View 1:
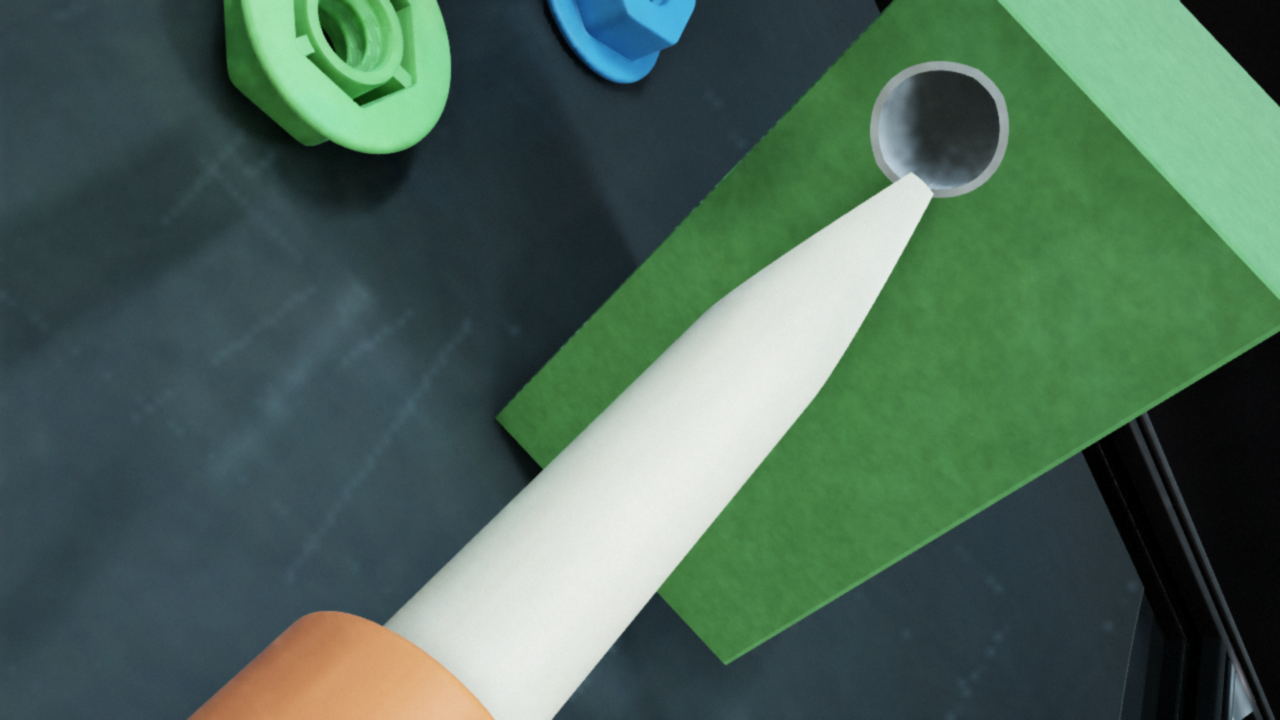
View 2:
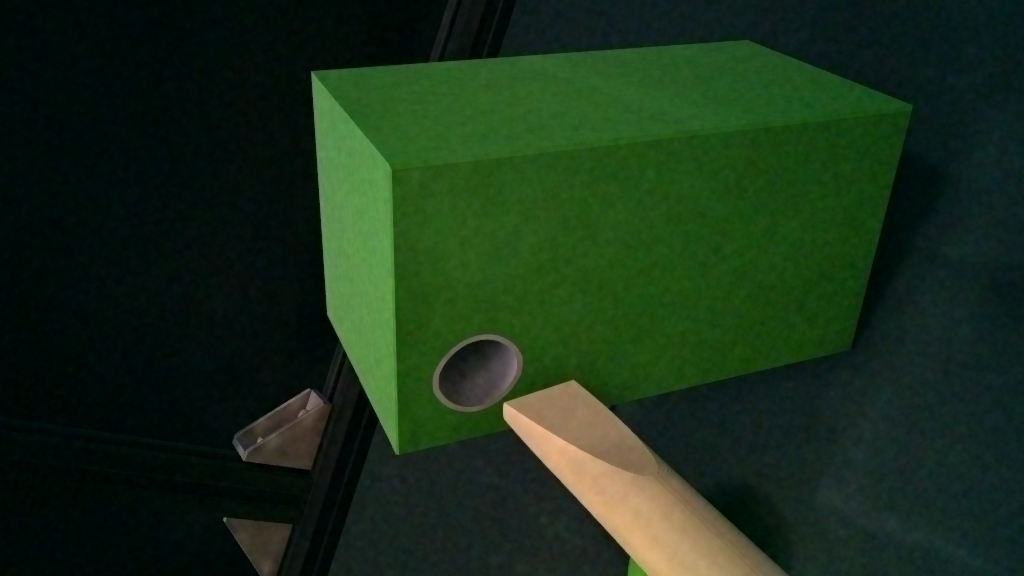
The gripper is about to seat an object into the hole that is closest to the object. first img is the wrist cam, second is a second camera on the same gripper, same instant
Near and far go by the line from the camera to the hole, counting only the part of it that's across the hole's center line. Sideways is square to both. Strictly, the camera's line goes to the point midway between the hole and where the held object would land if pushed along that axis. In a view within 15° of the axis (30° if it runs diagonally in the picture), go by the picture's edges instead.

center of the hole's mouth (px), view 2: x=478, y=373
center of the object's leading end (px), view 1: x=885, y=217
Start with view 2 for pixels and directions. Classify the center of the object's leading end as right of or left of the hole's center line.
right
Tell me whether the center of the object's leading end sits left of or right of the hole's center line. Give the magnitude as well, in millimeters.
5.5 mm right
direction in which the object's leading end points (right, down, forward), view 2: [-0.49, -0.42, 0.76]
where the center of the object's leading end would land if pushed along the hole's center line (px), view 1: x=924, y=176
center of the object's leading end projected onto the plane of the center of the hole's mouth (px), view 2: x=505, y=354
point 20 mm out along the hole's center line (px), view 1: x=876, y=192
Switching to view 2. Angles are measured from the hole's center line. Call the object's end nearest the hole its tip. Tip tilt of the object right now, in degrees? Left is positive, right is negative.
+5.6°
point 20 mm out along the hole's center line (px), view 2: x=526, y=443
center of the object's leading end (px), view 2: x=537, y=397
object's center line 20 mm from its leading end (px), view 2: x=609, y=469
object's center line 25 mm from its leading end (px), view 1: x=778, y=334
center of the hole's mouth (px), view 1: x=937, y=131
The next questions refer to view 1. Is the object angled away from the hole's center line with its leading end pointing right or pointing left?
right
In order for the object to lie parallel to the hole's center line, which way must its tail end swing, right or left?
right
